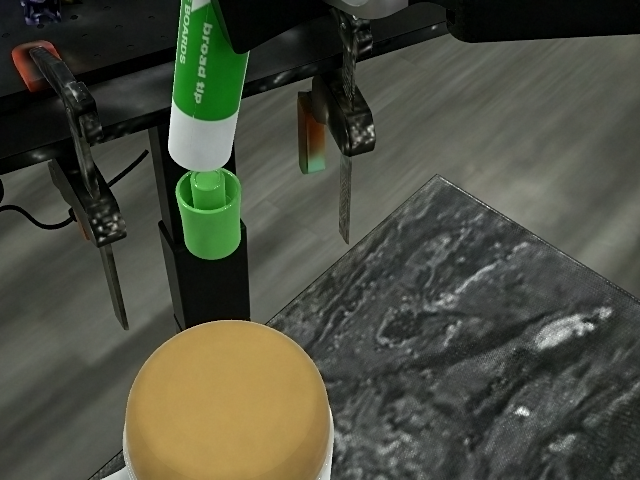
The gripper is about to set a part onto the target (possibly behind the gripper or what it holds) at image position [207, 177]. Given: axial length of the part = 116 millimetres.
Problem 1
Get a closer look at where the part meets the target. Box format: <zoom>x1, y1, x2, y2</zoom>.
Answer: <zoom>110, 10, 310, 210</zoom>
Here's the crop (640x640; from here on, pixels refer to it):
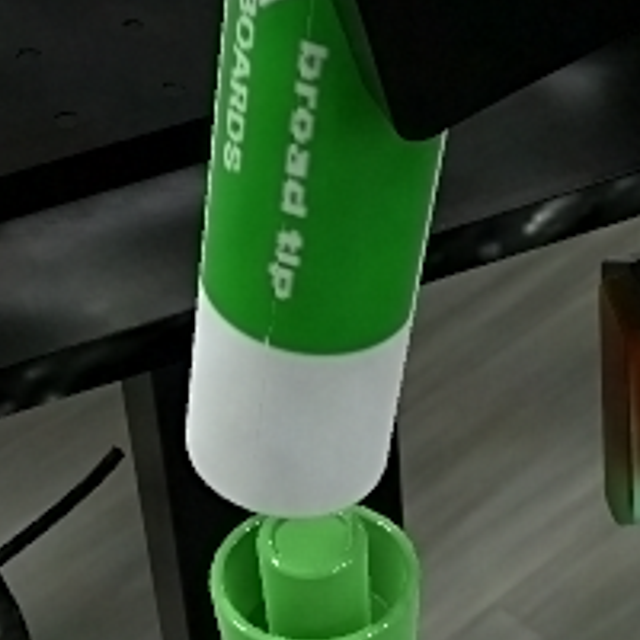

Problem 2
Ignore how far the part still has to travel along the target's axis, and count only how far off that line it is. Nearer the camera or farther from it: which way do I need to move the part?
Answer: Farther from it.

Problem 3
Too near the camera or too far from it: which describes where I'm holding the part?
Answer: Too near the camera.

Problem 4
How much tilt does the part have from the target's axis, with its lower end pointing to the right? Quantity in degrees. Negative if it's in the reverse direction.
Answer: -9.0

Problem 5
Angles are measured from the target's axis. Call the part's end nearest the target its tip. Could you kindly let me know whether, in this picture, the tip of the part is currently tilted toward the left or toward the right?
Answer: The tip is tilted toward the left.

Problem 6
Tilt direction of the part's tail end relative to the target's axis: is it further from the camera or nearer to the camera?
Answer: nearer

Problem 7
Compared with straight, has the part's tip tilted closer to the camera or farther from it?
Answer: Farther from the camera.
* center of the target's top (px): [311, 535]
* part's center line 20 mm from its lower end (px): [311, 271]
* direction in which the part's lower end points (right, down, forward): [-0.20, 0.63, 0.75]
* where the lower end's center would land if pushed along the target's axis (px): [294, 546]
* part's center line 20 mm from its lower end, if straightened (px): [270, 267]
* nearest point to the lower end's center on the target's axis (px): [303, 438]
